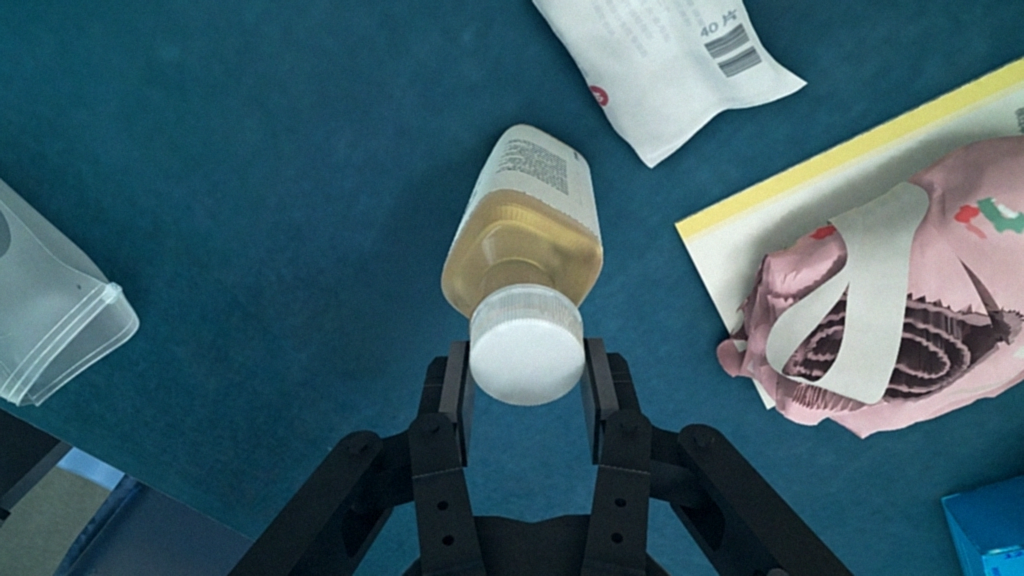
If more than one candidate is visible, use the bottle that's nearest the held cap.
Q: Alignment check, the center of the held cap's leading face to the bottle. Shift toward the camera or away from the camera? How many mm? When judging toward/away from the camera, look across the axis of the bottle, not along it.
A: Away, 5 mm

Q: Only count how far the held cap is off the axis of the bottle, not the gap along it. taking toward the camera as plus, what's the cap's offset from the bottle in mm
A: +5 mm

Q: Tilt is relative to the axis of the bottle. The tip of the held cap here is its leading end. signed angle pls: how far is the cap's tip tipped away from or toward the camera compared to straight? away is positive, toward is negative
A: -5°

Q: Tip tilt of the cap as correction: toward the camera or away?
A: As correction, the tip should be tilted 5° away from the camera.

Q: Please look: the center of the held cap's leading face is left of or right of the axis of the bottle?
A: Right
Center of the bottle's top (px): (513, 328)
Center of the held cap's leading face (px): (526, 329)
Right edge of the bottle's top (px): (558, 333)
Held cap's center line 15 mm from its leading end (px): (526, 359)
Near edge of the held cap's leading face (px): (531, 283)
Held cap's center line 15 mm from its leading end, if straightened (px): (524, 355)
